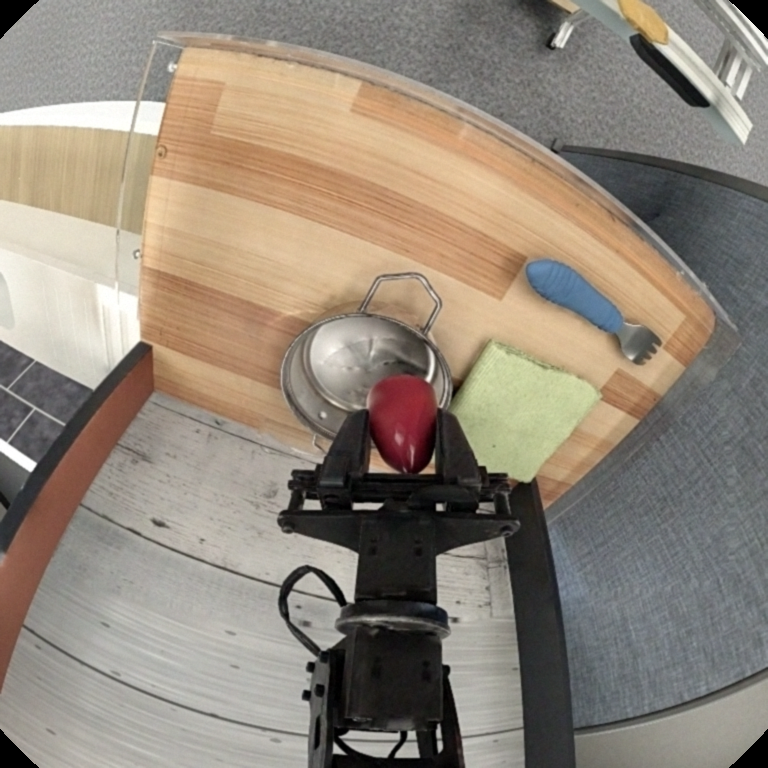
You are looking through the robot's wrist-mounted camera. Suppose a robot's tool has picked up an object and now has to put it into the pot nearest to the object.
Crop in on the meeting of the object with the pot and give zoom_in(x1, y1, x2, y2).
zoom_in(200, 220, 610, 630)
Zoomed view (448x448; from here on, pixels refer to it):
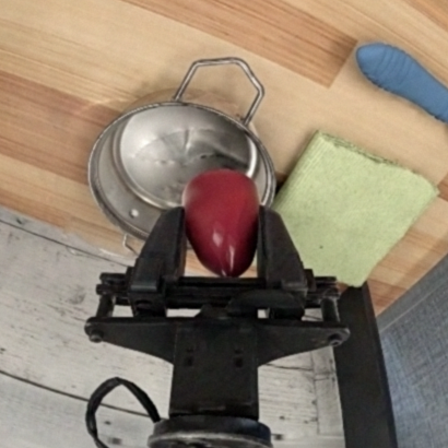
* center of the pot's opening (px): (180, 187)
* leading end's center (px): (221, 199)
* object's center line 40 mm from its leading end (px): (220, 262)
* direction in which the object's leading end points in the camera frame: [0.05, -0.67, 0.74]
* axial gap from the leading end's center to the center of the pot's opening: 2.4 mm
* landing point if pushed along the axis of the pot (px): (221, 196)

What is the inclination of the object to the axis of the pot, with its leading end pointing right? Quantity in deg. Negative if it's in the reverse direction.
-1

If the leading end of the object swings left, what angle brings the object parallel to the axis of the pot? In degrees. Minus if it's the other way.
-1

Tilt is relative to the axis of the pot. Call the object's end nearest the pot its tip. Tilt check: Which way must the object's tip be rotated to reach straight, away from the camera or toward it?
The tip must be rotated 4° away from the camera.

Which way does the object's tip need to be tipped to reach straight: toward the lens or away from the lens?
Away from the lens, by 4°.

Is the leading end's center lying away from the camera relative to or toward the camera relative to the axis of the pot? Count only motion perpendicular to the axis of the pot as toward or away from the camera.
away

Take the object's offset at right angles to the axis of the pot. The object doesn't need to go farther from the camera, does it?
No, it doesn't.

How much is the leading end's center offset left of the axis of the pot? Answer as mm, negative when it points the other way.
-21.1

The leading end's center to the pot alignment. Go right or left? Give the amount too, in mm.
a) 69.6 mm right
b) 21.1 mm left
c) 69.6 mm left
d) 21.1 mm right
b
